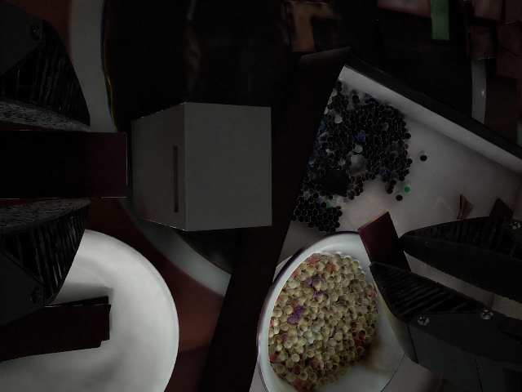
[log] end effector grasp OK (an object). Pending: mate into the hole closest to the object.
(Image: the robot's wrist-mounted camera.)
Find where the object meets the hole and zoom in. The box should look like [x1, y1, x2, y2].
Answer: [0, 0, 320, 320]
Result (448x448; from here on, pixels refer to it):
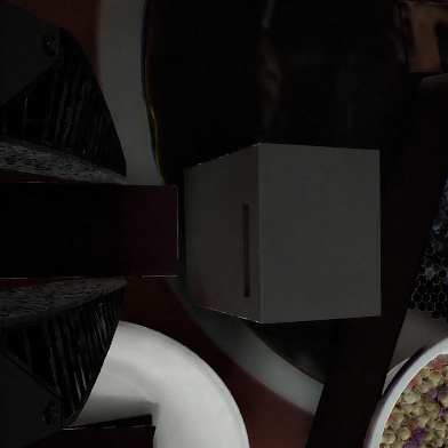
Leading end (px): (177, 231)
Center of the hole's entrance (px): (246, 250)
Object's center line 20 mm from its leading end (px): (103, 230)
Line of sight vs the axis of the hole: 70°
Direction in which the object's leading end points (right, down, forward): [0.93, -0.01, 0.37]
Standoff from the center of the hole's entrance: 22 mm
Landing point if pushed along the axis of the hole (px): (249, 230)
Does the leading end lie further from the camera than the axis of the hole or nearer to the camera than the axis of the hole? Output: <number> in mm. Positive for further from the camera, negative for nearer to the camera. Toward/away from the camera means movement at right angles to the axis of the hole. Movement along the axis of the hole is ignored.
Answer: -3
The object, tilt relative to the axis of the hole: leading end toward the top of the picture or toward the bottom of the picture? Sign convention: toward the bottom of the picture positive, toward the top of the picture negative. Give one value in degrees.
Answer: +1
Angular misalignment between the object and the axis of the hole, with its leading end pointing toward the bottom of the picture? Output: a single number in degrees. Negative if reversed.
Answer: +1
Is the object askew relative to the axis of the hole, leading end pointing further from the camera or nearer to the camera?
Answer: Nearer
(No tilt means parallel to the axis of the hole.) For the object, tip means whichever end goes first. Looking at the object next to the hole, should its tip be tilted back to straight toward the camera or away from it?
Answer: Its tip should be tilted back away from the camera.
